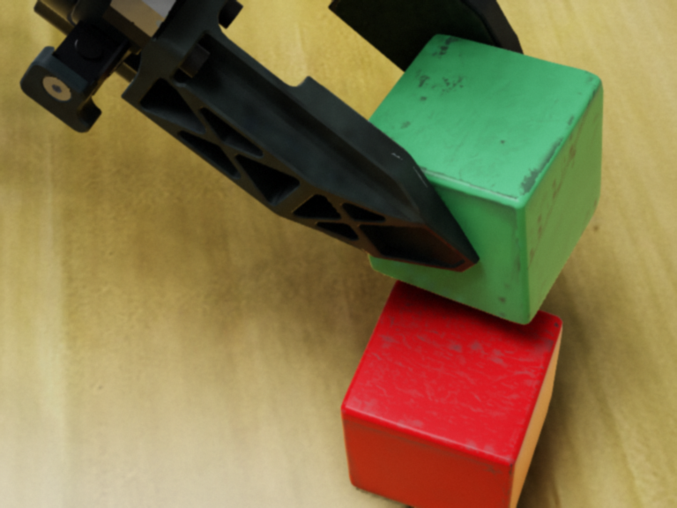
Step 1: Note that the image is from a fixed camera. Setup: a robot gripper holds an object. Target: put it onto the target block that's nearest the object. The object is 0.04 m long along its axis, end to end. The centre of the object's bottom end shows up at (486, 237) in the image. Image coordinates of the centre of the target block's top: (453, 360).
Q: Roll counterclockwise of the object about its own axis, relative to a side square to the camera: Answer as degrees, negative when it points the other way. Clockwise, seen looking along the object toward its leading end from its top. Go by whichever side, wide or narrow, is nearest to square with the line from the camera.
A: -30
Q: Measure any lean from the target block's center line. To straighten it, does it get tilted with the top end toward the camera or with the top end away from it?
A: Top toward
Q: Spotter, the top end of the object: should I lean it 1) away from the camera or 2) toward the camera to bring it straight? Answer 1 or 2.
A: 2
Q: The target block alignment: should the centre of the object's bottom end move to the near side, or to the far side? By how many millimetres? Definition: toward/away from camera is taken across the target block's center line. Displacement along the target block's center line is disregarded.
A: 28.6 mm to the near side
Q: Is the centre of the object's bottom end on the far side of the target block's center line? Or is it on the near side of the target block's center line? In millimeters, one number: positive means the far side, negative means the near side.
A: 28.6
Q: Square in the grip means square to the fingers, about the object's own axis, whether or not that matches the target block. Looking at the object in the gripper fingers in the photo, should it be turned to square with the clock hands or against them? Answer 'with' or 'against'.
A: against
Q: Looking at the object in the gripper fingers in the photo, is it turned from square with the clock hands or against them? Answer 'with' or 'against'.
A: with
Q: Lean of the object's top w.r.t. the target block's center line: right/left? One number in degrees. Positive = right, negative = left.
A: -5
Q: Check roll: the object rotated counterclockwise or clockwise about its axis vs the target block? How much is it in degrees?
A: 9° clockwise
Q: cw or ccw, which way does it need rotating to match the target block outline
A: ccw
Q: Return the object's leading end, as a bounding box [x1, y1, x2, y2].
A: [368, 155, 602, 330]
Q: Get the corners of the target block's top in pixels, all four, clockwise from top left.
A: (399, 266), (565, 313), (514, 466), (336, 409)
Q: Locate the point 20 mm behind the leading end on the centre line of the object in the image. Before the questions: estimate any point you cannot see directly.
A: (480, 177)
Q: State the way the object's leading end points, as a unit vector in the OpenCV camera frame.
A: [0.15, 0.64, 0.76]
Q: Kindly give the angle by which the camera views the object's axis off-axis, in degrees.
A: 40
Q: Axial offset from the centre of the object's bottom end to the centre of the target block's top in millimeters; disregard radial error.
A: 8.1 mm
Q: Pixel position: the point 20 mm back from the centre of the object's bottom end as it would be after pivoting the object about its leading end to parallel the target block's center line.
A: (489, 182)
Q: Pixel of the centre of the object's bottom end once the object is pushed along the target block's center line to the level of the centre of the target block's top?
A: (485, 257)
